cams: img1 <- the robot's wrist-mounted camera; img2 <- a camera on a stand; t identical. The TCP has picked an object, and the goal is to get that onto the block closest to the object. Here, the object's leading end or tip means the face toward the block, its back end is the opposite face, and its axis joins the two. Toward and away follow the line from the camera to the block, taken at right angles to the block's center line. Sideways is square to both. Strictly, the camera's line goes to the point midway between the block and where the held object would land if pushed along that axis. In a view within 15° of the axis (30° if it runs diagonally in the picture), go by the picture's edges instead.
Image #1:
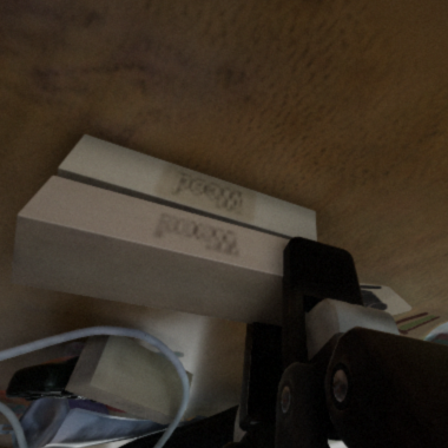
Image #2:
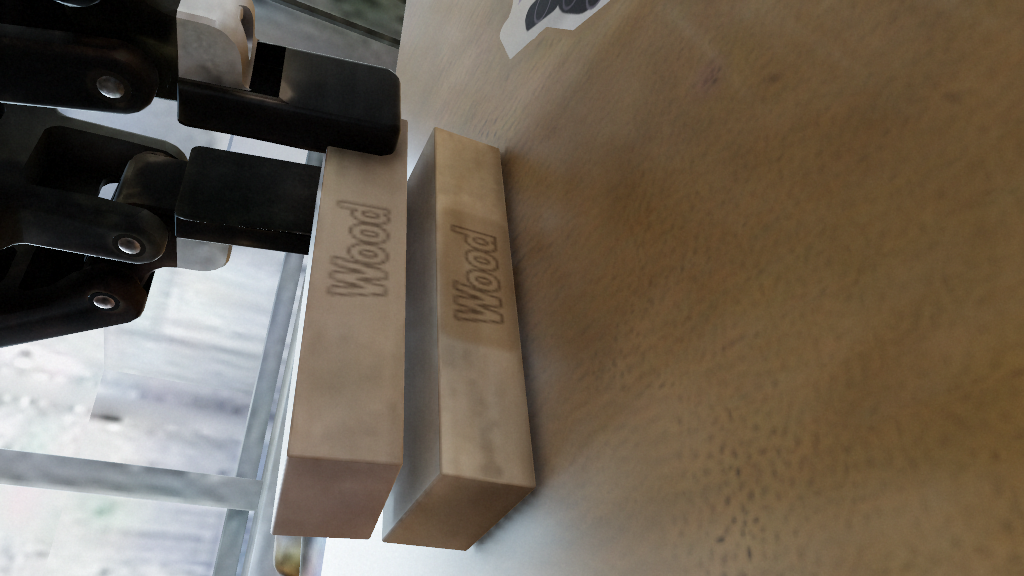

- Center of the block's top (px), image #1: [193, 234]
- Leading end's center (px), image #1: [191, 243]
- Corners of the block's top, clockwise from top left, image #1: [55, 165], [319, 243], [286, 280], [50, 223]
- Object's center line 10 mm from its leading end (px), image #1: [184, 270]
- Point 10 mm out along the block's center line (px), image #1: [184, 262]
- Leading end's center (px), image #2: [391, 303]
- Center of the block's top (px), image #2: [410, 308]
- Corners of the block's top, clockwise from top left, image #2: [434, 122], [442, 474], [379, 546], [392, 209]
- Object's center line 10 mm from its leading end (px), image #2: [333, 294]
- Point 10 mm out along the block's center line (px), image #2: [355, 295]
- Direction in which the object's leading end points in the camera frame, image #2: [0.95, 0.15, 0.29]
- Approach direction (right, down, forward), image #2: [0.89, 0.23, 0.39]
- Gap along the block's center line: 3.4 mm
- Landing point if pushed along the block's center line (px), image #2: [410, 307]
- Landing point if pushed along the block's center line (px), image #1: [194, 234]

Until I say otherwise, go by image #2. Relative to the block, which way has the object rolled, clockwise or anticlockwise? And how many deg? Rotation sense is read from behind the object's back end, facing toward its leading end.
Anticlockwise, 1°

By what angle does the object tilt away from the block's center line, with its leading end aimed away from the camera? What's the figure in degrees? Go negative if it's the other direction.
-6

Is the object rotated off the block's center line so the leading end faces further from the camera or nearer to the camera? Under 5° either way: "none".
Nearer

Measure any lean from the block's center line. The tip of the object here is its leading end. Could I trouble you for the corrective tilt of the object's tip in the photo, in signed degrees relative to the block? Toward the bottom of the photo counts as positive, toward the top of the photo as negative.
+5°

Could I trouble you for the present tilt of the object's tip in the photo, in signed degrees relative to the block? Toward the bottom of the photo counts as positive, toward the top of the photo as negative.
-5°

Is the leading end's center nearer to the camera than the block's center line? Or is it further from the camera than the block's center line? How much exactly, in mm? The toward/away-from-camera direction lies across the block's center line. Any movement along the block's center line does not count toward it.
Further, 0.4 mm

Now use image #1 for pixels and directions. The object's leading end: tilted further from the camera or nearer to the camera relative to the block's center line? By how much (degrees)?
Further, 8°

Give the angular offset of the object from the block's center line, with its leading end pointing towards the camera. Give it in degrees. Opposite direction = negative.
-8
